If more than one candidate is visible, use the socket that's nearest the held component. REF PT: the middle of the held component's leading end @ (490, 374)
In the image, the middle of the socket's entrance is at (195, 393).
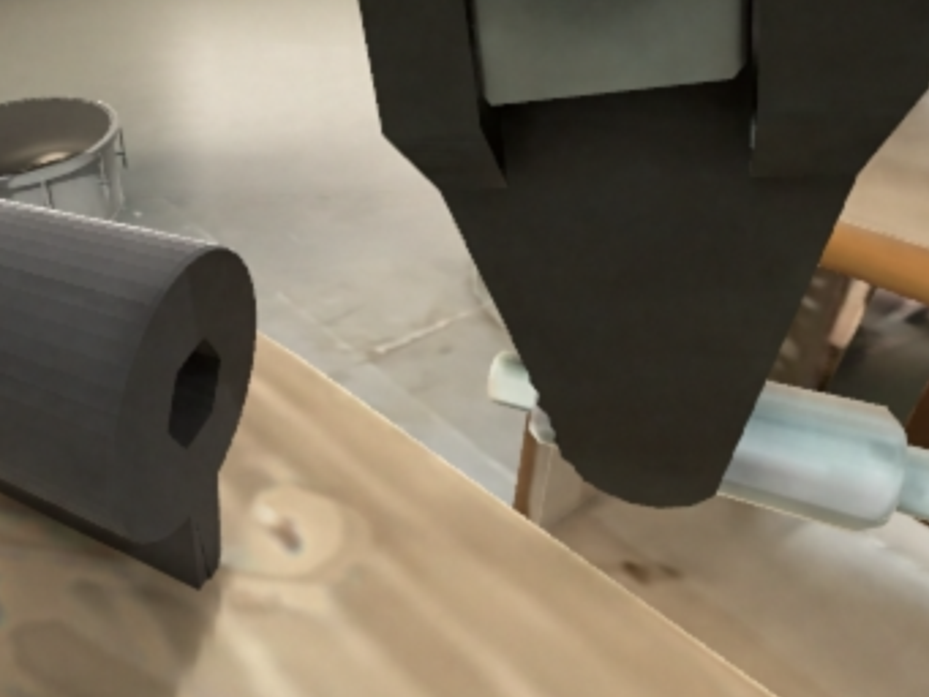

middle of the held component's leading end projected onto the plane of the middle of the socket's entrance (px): (213, 304)
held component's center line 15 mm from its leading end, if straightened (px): (719, 433)
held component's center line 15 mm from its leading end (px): (720, 432)
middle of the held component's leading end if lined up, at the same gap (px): (466, 483)
